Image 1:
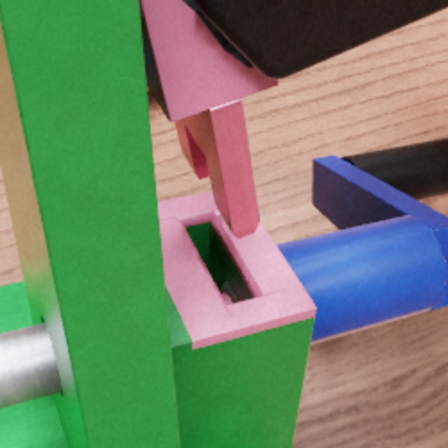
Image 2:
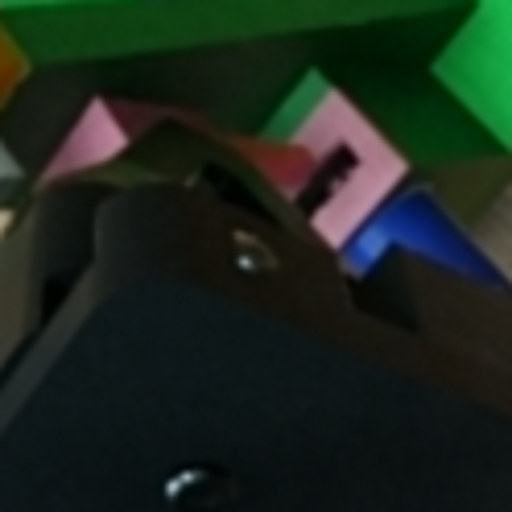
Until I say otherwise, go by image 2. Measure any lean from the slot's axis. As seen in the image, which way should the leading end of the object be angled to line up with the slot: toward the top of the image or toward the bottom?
top

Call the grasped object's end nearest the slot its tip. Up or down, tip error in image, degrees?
Down 8°

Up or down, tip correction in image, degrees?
Up 8°

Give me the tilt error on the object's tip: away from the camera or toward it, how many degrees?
Toward the camera, 9°

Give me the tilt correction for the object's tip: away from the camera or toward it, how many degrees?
Away from the camera, 9°

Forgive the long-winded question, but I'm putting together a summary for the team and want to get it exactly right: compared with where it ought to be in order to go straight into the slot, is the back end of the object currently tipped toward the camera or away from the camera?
Away
